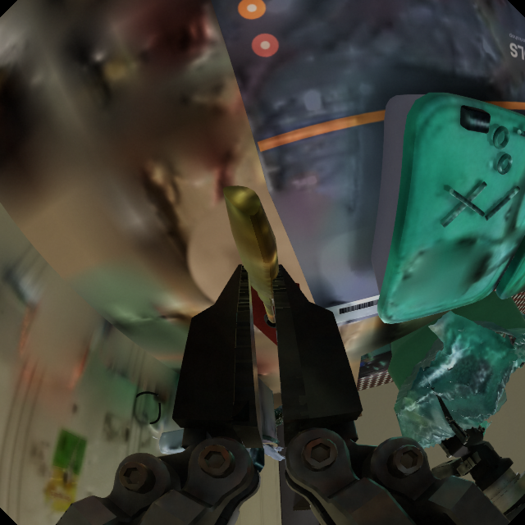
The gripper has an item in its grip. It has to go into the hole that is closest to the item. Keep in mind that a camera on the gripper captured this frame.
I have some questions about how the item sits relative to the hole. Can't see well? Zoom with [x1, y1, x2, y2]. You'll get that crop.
[220, 260, 320, 360]
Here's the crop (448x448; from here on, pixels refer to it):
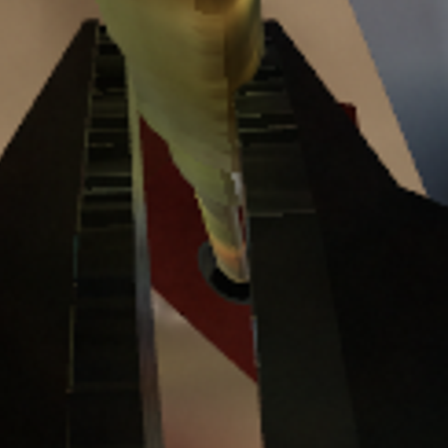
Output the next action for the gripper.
Tilt the item's back end 6 degrees toward the bottom of the picture, pivoting on its leading end. Then slide it straight in.
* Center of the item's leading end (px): (233, 265)
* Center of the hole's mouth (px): (231, 269)
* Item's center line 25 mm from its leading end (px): (225, 226)
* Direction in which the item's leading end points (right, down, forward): [0.08, 0.42, 0.90]
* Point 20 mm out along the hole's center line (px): (228, 254)
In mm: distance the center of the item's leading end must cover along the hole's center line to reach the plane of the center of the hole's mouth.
Can't tell exactly when looking along the axis: probably 0 to 16 mm. A side view would help.
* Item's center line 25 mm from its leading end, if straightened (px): (229, 245)
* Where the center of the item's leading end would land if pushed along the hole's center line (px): (233, 267)
